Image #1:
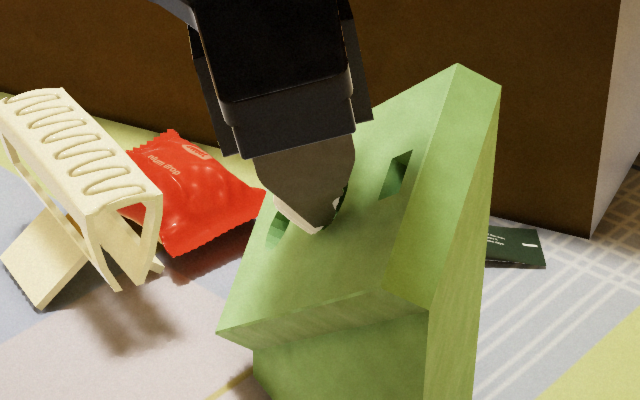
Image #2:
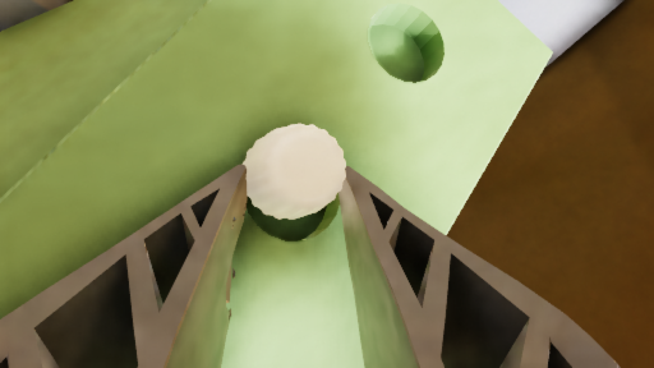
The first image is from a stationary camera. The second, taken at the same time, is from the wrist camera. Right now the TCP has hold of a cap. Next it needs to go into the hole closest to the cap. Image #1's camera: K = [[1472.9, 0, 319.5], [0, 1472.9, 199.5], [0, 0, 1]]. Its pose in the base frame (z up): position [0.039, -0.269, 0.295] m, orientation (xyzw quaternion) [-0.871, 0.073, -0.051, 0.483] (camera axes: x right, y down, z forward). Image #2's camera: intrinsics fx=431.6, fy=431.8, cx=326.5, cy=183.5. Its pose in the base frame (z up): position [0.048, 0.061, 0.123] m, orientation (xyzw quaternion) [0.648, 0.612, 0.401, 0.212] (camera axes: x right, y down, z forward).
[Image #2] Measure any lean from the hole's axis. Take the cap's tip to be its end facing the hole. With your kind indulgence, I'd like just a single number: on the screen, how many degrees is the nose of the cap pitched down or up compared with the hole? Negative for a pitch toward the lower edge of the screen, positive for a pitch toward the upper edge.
+6°
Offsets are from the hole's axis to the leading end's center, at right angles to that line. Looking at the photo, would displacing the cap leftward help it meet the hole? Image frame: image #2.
No
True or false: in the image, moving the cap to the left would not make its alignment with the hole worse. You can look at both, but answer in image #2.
False
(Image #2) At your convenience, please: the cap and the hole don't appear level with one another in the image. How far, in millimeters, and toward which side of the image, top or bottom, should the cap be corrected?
Toward the bottom, 3 mm
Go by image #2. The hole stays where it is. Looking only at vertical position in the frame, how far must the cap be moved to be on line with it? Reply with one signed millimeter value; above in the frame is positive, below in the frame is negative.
-3 mm
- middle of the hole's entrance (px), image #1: (332, 202)
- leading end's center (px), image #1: (323, 210)
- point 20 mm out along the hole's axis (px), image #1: (269, 172)
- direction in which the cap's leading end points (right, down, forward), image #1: [0.80, 0.49, 0.35]
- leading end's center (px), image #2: (286, 174)
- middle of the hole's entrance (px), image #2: (293, 191)
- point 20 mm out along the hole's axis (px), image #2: (328, 165)
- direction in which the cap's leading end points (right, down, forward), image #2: [-0.31, 0.07, 0.95]
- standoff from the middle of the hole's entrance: 1 mm
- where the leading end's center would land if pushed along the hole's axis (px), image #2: (285, 176)
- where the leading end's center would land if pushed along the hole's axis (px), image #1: (327, 211)
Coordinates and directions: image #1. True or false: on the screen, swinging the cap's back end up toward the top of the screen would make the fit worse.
True
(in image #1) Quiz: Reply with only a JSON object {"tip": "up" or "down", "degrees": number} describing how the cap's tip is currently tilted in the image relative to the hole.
{"tip": "down", "degrees": 6}
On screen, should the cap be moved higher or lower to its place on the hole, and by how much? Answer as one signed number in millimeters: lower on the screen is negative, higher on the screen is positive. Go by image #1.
+3 mm
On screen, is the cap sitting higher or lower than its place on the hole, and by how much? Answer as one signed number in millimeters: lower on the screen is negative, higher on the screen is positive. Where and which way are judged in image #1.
-3 mm
